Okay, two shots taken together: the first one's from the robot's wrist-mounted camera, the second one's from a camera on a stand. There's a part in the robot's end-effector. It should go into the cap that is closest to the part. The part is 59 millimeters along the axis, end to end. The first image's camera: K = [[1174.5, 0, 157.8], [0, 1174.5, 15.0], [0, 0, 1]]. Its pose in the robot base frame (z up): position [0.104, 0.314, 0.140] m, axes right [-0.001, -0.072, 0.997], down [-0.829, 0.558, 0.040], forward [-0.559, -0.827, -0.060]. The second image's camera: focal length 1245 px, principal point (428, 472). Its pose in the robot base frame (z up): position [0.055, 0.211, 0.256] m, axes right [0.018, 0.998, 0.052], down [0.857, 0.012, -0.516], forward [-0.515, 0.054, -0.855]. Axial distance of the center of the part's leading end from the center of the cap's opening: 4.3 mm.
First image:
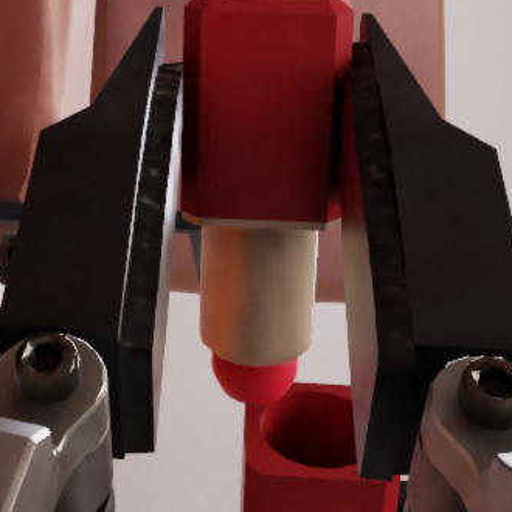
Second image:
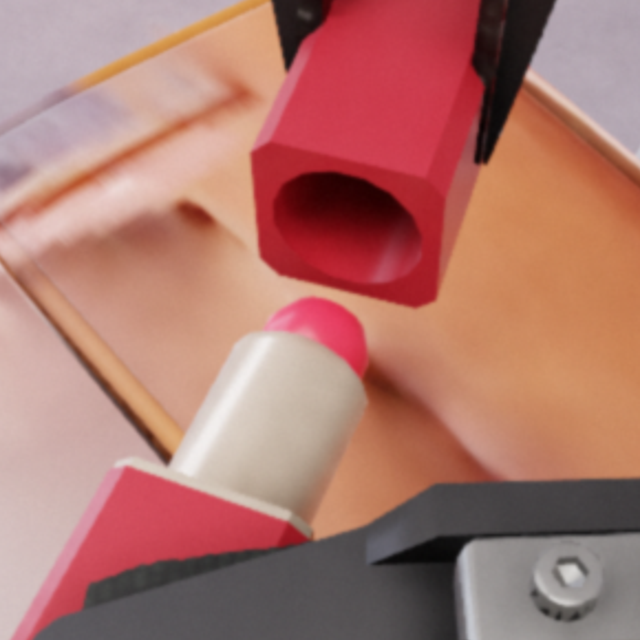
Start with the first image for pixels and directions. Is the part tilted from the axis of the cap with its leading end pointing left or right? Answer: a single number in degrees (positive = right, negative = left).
1
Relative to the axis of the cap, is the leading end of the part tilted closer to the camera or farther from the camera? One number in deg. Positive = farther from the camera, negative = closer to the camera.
-5
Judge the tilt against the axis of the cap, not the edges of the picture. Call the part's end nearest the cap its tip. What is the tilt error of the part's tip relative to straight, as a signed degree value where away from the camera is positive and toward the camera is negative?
-5°
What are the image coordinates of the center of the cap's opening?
(319, 428)
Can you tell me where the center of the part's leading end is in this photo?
(253, 396)
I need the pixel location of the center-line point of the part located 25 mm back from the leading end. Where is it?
(259, 229)
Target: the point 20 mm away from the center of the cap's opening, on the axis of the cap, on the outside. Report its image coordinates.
(328, 303)
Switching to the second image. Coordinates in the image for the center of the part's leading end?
(333, 314)
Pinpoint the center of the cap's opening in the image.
(347, 230)
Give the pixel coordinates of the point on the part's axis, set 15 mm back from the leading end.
(279, 419)
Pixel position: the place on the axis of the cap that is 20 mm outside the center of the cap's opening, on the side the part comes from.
(288, 377)
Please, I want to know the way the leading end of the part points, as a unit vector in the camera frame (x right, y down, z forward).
[0.34, -0.80, 0.49]
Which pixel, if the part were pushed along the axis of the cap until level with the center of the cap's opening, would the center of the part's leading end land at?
(344, 285)
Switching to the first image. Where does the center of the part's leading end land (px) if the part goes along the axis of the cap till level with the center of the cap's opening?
(252, 422)
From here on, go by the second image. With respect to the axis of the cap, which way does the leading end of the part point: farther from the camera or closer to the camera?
Closer
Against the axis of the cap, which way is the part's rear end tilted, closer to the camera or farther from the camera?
Farther
